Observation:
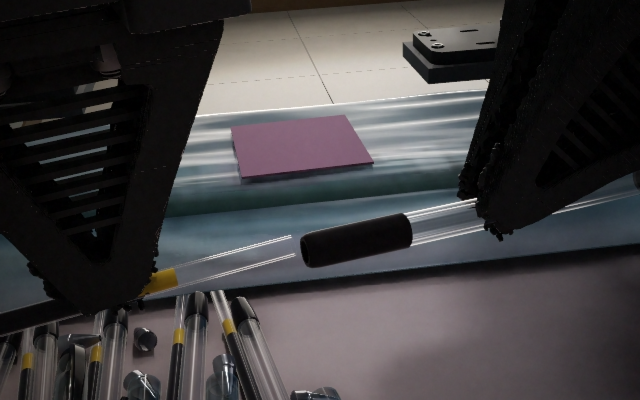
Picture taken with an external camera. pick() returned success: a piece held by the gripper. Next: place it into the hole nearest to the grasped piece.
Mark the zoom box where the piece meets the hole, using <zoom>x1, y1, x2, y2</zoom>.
<zoom>190, 160, 360, 330</zoom>
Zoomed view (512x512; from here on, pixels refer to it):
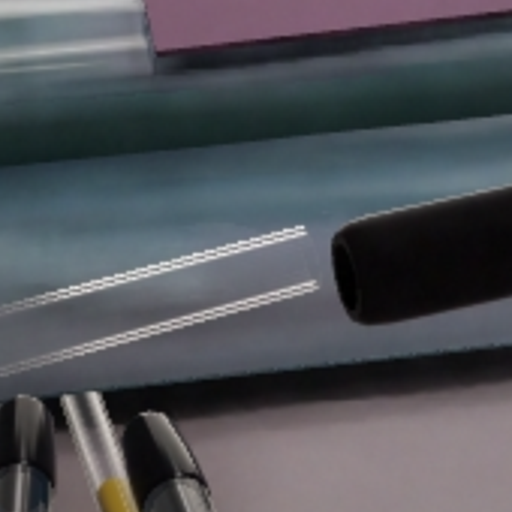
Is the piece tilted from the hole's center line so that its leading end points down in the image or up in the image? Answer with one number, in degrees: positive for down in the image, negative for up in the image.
0
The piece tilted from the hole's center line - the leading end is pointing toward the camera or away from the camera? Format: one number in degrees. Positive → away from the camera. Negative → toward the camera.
0
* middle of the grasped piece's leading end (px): [310, 257]
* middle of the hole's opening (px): [347, 276]
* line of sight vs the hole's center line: 76°
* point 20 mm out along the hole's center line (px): [123, 337]
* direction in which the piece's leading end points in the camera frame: [0.93, -0.24, 0.27]
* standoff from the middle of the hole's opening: 2.4 mm
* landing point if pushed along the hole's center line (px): [335, 250]
